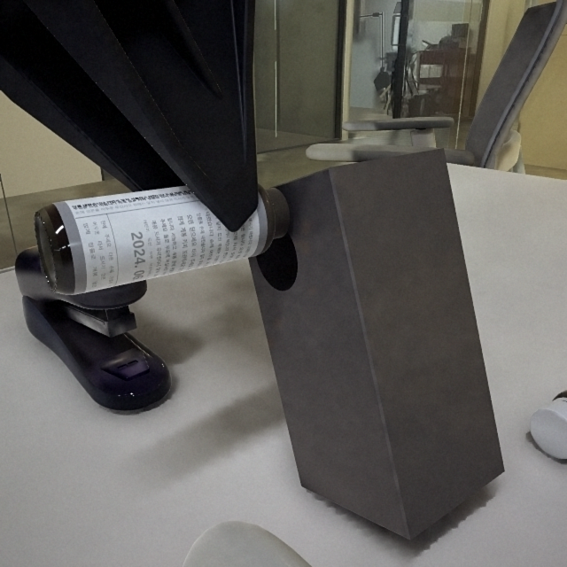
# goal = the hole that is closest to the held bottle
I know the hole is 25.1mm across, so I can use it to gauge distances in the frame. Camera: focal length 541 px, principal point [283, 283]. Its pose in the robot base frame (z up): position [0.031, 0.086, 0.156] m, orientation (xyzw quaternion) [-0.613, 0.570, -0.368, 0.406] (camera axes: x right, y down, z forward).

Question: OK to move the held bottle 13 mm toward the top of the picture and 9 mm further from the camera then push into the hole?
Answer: Not yet. That move goes the wrong way. Tilt the held bottle's back end 2.0° toward the bottom of the picture, pivoting on its leading end. Shift the held bottle 13 mm toward the bottom of the picture and 9 mm further from the camera. Then slide it straight in.
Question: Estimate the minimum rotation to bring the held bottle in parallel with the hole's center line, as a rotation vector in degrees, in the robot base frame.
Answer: [-1, -1, 2]
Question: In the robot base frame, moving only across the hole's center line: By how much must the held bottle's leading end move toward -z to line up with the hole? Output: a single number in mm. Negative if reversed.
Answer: +16
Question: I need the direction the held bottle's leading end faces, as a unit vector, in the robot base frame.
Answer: [0.62, -0.78, -0.02]
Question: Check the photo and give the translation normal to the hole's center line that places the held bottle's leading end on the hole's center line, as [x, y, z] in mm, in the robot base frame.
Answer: [2.4, 2.0, -15.7]
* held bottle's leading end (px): [275, 213]
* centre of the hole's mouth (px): [275, 255]
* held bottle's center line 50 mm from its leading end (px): [122, 239]
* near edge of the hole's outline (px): [295, 251]
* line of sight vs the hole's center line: 57.6°
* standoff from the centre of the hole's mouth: 2 mm
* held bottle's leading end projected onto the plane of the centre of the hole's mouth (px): [279, 212]
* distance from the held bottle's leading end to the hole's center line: 16 mm
